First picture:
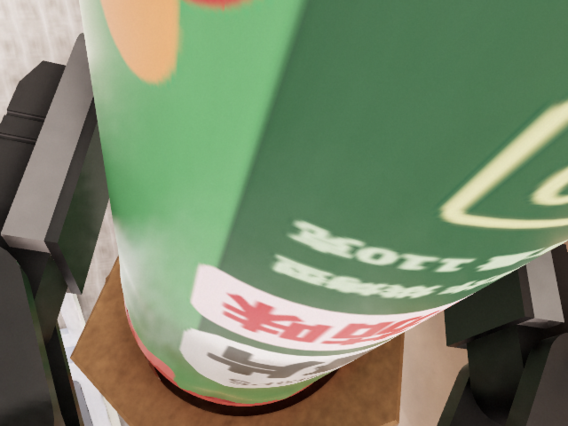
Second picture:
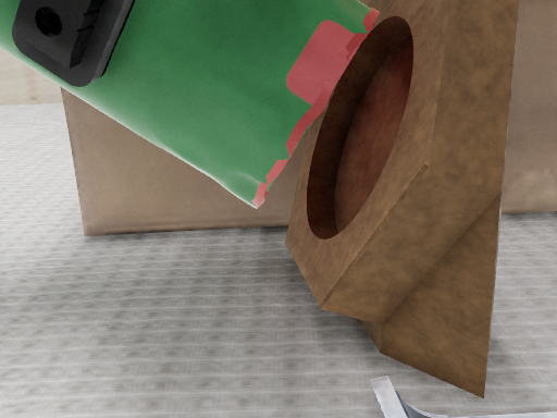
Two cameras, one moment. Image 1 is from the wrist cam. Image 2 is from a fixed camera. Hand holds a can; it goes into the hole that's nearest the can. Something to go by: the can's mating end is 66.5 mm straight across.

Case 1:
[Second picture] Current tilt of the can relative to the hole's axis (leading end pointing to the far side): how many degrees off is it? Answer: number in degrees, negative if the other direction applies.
-13

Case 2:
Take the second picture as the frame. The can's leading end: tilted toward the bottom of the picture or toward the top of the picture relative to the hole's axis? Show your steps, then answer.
Leading end at [318, 115]
50 mm back along its center line: [174, 22]
If it were straight, that would be at [153, 57]
The difference has a component of 41.5 px toward the top of the picture
At about 3.61 px/mm, that's 41.5 / 3.61 = 11.5 mm
Its tail end leans asin(11.5 / 50) = 13° that way, so its leading end points toward the bottom of the picture
=> Down
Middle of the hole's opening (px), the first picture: [248, 299]
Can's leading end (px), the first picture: [244, 283]
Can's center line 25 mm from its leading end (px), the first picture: [261, 250]
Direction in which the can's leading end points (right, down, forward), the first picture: [-0.24, 0.46, 0.86]
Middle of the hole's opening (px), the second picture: [351, 129]
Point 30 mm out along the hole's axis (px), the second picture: [258, 96]
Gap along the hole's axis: 11.2 mm
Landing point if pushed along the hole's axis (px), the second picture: [352, 127]
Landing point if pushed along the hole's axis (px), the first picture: [248, 301]
